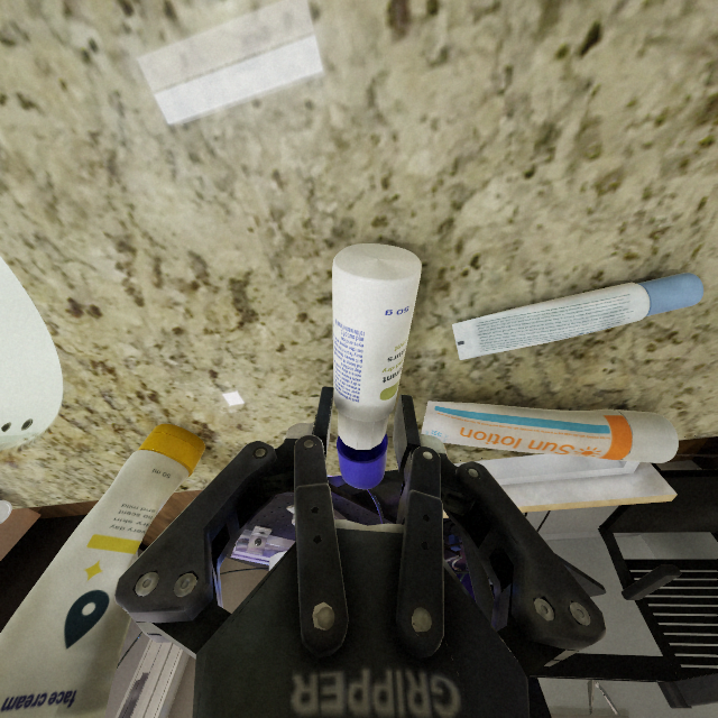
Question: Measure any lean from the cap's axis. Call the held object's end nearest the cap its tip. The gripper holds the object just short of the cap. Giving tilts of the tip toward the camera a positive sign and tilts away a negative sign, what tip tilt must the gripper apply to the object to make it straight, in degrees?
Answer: +6°
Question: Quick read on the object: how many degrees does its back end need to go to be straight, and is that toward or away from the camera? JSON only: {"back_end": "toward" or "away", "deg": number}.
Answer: {"back_end": "away", "deg": 6}
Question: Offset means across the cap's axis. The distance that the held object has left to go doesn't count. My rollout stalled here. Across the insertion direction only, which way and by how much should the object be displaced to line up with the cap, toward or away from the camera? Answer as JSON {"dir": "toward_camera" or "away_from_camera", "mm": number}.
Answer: {"dir": "away_from_camera", "mm": 3.4}
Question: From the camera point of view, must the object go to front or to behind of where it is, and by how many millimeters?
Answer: To behind, 3.4 mm
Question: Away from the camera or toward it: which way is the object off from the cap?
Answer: toward
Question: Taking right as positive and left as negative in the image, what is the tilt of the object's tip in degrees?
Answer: -4°
